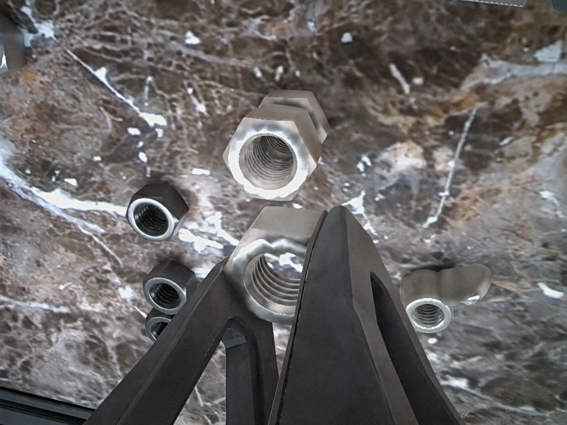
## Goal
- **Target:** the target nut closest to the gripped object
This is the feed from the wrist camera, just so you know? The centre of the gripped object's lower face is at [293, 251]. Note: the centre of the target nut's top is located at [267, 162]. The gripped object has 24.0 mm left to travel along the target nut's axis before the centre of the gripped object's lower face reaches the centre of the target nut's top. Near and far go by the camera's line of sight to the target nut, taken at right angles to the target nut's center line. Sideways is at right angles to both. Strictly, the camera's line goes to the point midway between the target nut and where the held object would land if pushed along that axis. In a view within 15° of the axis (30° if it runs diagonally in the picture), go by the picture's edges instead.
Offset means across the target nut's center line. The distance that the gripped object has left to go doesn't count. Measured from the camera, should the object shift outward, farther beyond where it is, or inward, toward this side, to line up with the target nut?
Inward
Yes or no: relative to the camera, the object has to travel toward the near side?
Yes
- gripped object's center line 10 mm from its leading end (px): [284, 276]
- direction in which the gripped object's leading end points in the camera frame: [0.22, -0.46, 0.86]
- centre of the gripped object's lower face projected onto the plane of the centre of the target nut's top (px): [309, 205]
